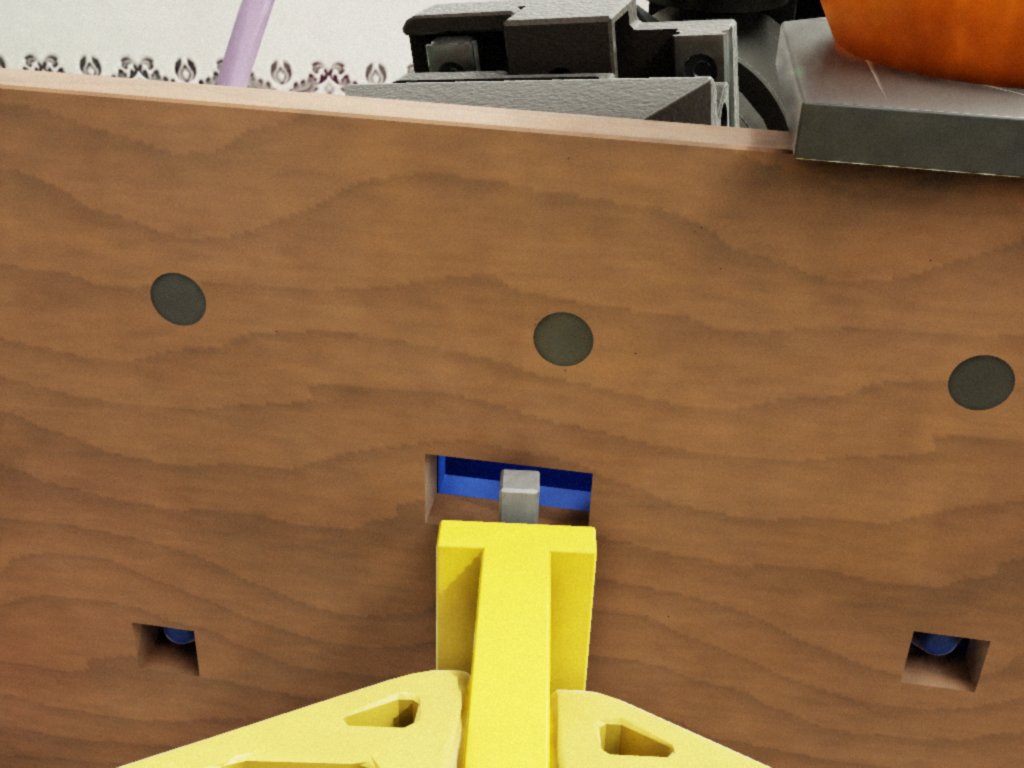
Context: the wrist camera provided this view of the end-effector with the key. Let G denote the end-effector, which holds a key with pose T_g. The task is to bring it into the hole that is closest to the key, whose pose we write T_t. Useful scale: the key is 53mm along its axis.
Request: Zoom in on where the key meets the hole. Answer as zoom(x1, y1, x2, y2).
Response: zoom(250, 288, 730, 768)
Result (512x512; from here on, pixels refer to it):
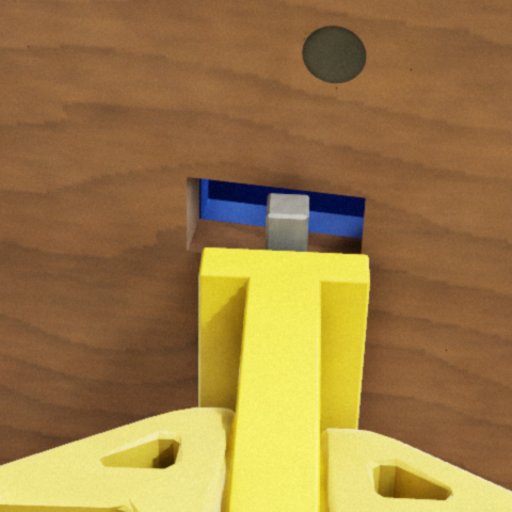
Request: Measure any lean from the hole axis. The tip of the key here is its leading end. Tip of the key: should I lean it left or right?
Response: Right.
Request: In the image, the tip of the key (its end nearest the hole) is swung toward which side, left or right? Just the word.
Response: left
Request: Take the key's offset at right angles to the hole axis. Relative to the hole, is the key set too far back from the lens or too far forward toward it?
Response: Too far back from the lens, 1.2 mm.
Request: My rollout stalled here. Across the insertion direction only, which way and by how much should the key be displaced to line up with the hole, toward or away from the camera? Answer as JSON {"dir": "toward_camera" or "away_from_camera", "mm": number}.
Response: {"dir": "toward_camera", "mm": 1.2}
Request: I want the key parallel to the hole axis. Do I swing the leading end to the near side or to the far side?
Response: near side
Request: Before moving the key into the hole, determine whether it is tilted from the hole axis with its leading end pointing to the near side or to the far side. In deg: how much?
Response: far side, 1.8 deg
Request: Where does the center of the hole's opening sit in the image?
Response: [274, 224]
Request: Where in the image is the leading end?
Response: [285, 260]
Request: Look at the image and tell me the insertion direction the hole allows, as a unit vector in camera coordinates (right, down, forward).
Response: [0.16, -0.48, 0.86]
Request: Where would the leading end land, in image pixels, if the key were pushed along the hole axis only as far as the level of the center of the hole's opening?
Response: [291, 239]
